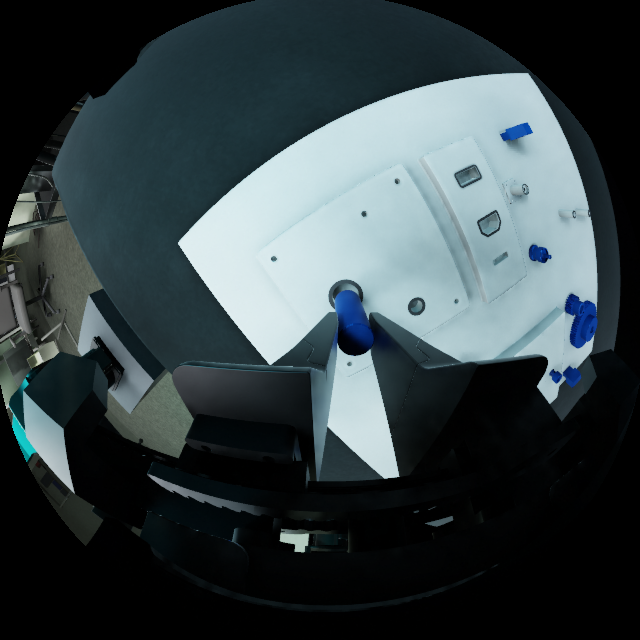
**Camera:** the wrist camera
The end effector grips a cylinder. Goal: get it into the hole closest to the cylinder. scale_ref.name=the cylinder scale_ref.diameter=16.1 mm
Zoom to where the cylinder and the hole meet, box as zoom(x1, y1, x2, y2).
zoom(310, 270, 410, 370)
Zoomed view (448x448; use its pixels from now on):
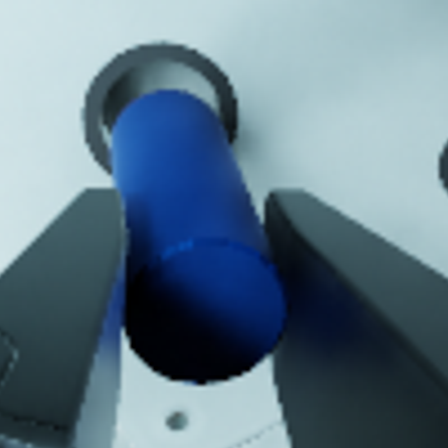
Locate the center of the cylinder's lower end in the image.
[167, 143]
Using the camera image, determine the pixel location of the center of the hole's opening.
[160, 119]
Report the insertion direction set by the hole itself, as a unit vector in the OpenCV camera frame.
[0.05, -0.38, 0.92]
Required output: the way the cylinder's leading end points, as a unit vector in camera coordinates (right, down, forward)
[0.04, -0.41, 0.91]
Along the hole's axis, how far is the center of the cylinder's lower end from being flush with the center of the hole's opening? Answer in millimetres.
3 mm
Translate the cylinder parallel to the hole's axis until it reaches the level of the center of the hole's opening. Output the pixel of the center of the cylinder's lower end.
[166, 136]
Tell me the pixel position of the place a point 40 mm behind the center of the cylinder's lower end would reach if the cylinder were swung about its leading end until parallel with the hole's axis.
[193, 263]
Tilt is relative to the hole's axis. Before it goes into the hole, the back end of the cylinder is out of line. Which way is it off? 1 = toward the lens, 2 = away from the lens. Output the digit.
2
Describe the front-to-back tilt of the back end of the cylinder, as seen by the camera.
Leaning away from the camera
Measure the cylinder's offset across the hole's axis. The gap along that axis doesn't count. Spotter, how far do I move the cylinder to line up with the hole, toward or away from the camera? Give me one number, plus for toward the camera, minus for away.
+3 mm
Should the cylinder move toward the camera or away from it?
toward
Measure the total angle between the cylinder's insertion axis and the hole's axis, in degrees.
2°
